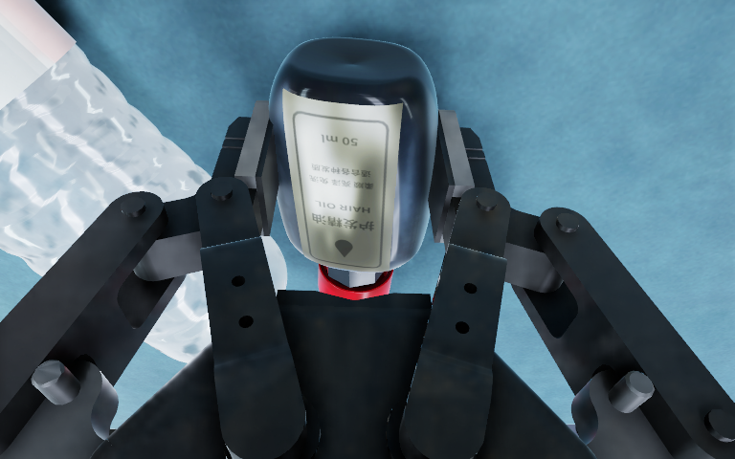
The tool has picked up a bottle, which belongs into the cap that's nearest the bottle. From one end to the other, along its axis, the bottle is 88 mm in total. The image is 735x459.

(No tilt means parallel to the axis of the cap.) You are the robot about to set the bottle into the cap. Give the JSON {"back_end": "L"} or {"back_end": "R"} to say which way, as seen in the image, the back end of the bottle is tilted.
{"back_end": "L"}
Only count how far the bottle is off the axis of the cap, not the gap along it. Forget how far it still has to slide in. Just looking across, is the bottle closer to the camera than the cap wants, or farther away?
closer
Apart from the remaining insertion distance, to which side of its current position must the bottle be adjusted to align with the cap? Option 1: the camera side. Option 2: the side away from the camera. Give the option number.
2
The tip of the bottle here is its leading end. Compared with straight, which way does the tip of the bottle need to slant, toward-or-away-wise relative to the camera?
Toward the camera
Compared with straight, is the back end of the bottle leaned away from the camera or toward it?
Toward the camera
